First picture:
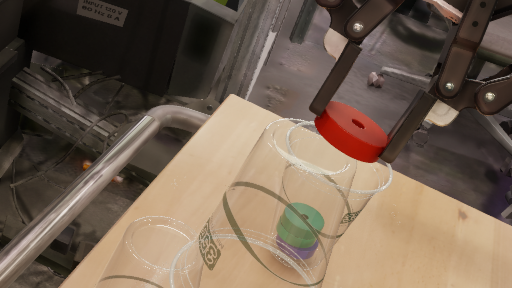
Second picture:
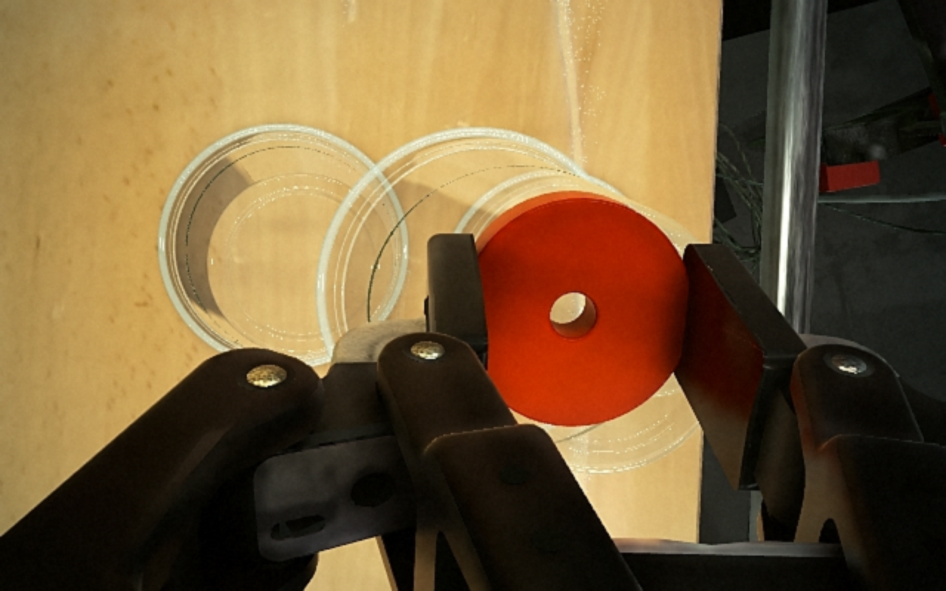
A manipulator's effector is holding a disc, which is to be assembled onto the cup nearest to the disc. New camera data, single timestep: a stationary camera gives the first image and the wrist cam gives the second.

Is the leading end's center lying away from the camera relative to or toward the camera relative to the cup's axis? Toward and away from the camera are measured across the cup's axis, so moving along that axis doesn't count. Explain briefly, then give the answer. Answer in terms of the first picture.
The first picture: leading end at (346, 139), cup at (309, 150)
The second picture: leading end at (566, 301), cup at (605, 338)
Let g be the gap along the axis, d the offset away from the first picture's camera, and s the offset to the right in the first picture
s ≈ 14.2 mm
In the first picture it looks 12.3 mm out along the axis: 0.87 g + 0.5 d - 0.01 s = 12.3
In the second picture it looks -3.6 mm across the axis (down is positive): 0.93 d + 0.36 s = -3.6
Solving: g = 19.7 mm, d = -9.4 mm
Final answer: Toward
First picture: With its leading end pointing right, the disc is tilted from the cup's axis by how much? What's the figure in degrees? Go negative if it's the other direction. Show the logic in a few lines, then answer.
Leading end at (346, 139)
10 mm back along its center line: (356, 123)
If it were straight, that would be at (354, 123)
The difference has a component of 2.9 px right
At about 2.07 px/mm, that's 2.9 / 2.07 = 1.4 mm
Its tail end leans asin(1.4 / 10) = 8° that way, so its leading end points left
Final answer: -8
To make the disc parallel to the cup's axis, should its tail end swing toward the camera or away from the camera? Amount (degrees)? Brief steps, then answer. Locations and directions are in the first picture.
If it were straight, the disc would be seen about 62° from end-on
It's seen about 70° from end-on
Its tail end leans 70 - 62 = 8° away from the camera, so its leading end points toward the camera
Final answer: Toward, 8°
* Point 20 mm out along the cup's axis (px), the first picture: (324, 119)
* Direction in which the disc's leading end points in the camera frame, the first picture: [-0.48, 0.78, 0.41]
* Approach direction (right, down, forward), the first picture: [-0.32, 0.79, 0.52]
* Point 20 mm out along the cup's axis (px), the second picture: (646, 354)
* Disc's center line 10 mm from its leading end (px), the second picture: (577, 315)
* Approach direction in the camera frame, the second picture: [-0.22, -0.09, 0.97]
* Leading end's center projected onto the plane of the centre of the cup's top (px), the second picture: (533, 291)
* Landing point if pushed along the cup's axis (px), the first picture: (331, 170)
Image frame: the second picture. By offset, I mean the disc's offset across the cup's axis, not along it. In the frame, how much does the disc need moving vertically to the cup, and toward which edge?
4.1 mm, toward the bottom edge
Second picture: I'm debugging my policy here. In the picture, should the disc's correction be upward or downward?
Downward
